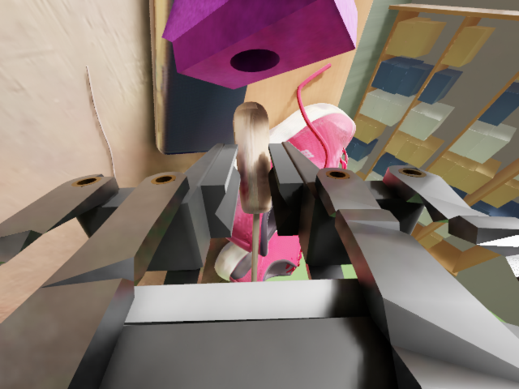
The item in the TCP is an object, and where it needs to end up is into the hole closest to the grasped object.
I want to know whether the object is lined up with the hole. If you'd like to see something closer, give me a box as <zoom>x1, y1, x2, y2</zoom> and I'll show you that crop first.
<zoom>140, 0, 370, 230</zoom>
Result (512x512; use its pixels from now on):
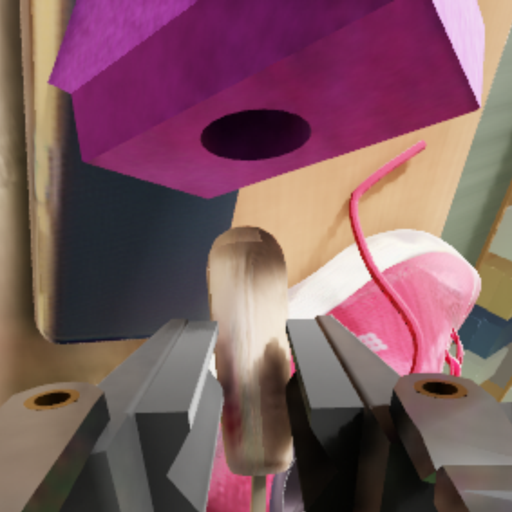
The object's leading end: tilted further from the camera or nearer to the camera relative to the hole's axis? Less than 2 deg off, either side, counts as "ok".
further
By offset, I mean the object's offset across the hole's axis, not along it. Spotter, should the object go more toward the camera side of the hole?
Yes
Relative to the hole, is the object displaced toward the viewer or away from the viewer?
Away from the viewer
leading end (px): (244, 231)
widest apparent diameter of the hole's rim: 111 px
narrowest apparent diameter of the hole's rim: 50 px
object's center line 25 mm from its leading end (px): (250, 323)
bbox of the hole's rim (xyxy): [200, 109, 311, 160]
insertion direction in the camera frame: [-0.07, -0.96, -0.25]
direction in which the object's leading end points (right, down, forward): [-0.06, -0.99, -0.13]
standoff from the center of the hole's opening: 20.0 mm
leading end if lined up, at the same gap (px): (261, 225)
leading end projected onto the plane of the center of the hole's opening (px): (238, 148)
